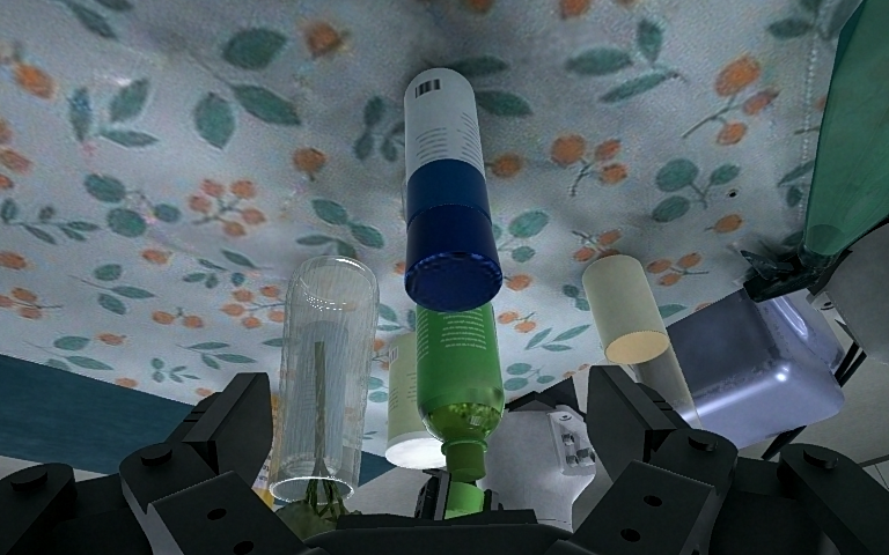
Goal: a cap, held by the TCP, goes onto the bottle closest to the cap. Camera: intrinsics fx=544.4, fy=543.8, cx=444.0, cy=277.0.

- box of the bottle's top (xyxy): [446, 468, 485, 482]
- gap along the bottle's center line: 8.1 mm
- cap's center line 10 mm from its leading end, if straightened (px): [463, 506]
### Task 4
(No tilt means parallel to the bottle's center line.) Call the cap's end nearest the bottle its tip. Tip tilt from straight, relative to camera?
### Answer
3° away from the camera.
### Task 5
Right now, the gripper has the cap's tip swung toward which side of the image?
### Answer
Right
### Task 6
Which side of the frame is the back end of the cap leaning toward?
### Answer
Left
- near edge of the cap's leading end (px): [462, 482]
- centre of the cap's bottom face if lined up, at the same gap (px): [467, 487]
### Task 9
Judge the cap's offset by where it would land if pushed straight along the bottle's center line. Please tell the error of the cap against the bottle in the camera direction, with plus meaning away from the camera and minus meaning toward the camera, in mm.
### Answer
+5.4 mm
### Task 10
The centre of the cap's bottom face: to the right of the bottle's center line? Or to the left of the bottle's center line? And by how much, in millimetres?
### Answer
left, 3.1 mm
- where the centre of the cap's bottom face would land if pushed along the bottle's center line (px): [461, 478]
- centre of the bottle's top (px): [466, 475]
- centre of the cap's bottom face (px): [462, 490]
